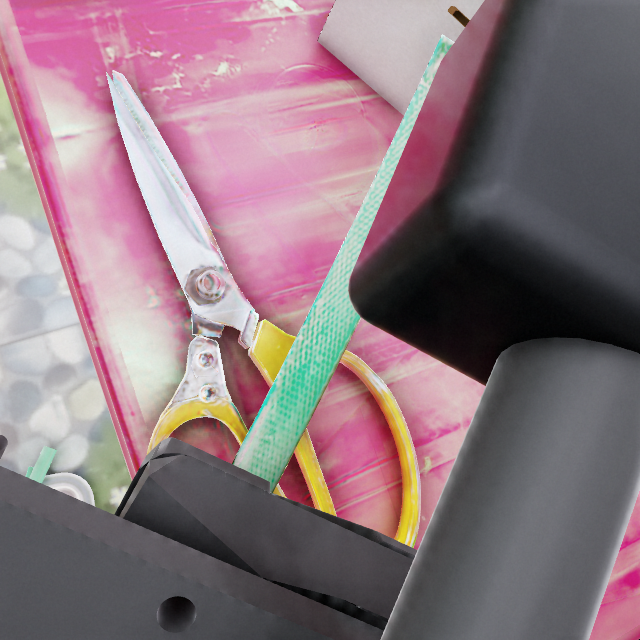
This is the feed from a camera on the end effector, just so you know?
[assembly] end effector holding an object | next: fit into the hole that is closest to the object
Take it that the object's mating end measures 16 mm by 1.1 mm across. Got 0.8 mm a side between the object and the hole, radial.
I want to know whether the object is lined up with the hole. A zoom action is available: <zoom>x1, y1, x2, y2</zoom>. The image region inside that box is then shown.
<zoom>420, 0, 520, 100</zoom>
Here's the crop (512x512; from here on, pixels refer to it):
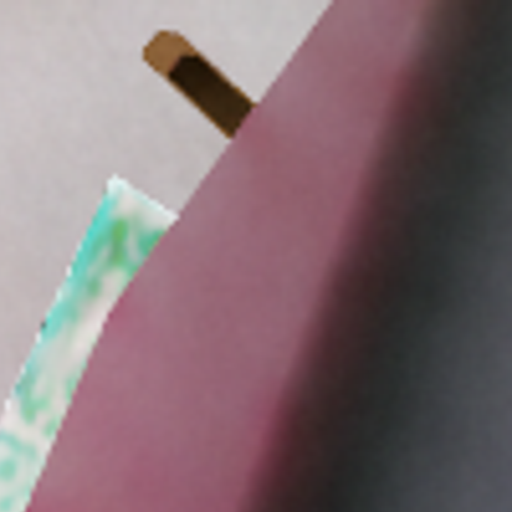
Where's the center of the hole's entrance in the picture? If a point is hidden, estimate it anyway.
(277, 154)
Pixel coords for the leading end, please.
(212, 245)
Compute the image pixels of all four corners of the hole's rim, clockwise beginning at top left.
(186, 44), (391, 234), (365, 260), (163, 73)
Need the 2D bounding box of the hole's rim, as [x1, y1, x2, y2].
[163, 44, 391, 260]
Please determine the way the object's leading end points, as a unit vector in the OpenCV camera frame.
[0.44, -0.89, 0.08]
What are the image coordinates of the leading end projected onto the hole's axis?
(212, 245)
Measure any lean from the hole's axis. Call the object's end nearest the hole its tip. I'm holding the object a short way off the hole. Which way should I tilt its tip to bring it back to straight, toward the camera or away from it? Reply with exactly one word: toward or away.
away
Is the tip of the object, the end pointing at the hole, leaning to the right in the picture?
No
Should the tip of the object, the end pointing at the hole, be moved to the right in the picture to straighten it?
Yes
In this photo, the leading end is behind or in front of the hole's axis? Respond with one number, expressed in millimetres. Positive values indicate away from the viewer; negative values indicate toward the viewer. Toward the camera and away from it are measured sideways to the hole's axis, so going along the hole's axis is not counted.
0.0
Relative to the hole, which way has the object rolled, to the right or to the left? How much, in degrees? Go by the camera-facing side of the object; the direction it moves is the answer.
Left, 1 deg
